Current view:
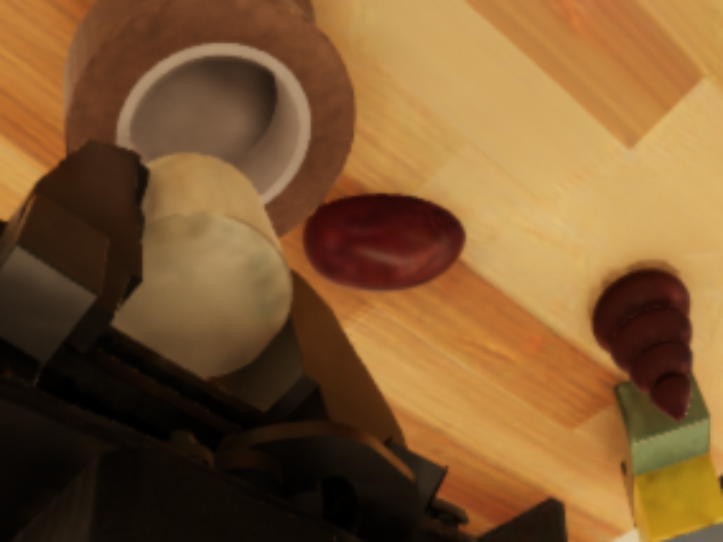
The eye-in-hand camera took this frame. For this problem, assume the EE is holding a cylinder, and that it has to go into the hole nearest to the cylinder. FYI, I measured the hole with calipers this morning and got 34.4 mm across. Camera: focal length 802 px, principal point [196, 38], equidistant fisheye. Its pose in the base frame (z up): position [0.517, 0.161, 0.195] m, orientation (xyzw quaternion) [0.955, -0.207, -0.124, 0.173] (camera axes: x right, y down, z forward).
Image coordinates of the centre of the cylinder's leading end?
[186, 226]
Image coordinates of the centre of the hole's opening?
[215, 137]
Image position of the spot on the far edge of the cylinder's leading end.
[210, 292]
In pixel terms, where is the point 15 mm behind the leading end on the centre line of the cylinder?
[191, 260]
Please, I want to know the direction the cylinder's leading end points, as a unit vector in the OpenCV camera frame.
[-0.07, -0.15, 0.99]
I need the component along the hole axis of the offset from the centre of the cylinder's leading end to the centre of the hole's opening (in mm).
16.0
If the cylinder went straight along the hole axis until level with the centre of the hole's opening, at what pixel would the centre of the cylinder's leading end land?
[173, 185]
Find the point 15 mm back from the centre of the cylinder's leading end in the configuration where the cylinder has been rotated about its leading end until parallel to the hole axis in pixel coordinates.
[200, 273]
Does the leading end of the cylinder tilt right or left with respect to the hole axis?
Right
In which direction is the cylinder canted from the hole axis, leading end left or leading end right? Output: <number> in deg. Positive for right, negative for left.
2
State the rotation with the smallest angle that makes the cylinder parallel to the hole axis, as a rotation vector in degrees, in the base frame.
[11, 1, -4]
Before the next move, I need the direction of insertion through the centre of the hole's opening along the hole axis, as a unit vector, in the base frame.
[-0.33, 0.08, -0.94]
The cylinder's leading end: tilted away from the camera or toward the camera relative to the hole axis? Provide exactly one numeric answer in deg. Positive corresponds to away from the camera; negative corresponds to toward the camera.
11
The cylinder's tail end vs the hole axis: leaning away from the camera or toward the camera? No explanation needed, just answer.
Toward
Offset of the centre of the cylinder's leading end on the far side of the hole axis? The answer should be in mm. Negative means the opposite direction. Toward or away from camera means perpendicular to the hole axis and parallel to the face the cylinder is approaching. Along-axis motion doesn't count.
7.0
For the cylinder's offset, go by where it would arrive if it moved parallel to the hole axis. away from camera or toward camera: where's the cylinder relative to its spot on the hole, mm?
away from camera, 7.0 mm
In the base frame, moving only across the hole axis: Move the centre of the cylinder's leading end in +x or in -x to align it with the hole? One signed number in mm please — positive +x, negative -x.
11.4
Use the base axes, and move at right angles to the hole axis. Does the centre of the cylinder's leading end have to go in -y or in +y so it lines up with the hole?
+y
